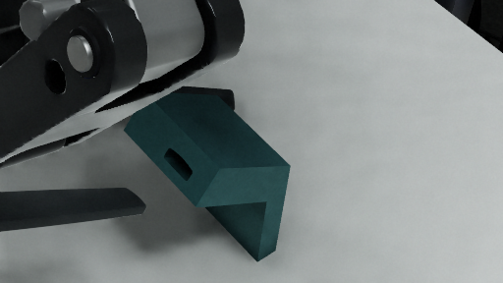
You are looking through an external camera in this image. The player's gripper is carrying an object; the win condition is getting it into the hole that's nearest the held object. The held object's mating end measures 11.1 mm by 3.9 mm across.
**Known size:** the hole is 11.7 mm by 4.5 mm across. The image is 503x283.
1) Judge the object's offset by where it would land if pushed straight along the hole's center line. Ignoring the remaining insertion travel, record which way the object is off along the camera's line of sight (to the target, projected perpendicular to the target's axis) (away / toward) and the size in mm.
Toward, 1 mm
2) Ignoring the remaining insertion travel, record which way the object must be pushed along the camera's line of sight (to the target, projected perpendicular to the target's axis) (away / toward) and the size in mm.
Away, 1 mm
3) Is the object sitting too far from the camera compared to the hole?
No
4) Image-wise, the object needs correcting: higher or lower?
Higher
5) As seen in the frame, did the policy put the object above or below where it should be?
Below
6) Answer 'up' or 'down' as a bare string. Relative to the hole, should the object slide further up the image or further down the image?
up
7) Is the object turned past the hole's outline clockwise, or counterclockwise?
counterclockwise
